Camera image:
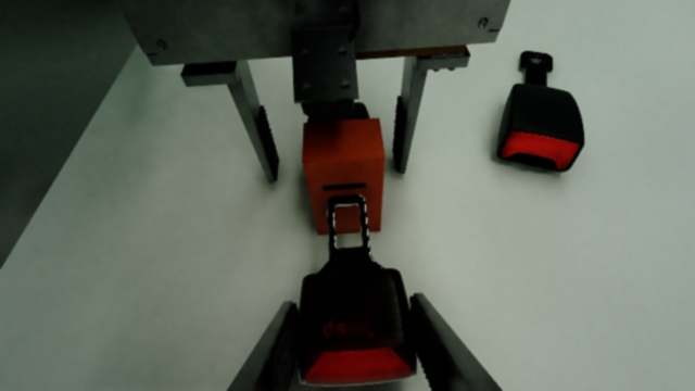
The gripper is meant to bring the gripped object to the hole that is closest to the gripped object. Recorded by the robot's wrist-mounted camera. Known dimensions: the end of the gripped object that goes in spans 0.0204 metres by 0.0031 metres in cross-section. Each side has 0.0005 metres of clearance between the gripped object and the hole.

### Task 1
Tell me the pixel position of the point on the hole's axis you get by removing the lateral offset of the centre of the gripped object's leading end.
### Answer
(344,197)
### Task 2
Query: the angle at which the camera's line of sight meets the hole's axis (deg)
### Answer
52
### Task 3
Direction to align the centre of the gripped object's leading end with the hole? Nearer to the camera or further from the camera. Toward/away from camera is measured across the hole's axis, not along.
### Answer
Further
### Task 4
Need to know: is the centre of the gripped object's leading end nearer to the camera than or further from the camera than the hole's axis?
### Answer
Nearer
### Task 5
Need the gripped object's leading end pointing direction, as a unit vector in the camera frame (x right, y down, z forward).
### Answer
[-0.06, -0.91, 0.41]
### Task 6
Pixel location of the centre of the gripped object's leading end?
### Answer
(345,196)
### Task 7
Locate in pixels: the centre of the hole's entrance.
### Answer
(344,186)
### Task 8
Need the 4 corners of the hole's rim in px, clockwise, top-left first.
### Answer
(324,185), (364,183), (364,187), (325,190)
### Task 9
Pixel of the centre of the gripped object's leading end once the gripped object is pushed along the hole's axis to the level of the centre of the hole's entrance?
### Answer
(345,185)
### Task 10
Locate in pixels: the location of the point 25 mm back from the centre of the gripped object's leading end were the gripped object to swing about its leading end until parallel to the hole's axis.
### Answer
(348,237)
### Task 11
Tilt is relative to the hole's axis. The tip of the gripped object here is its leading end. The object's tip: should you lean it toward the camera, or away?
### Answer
away
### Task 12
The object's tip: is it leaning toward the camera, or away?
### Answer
toward
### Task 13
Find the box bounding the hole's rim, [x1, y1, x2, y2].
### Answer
[324, 183, 364, 190]
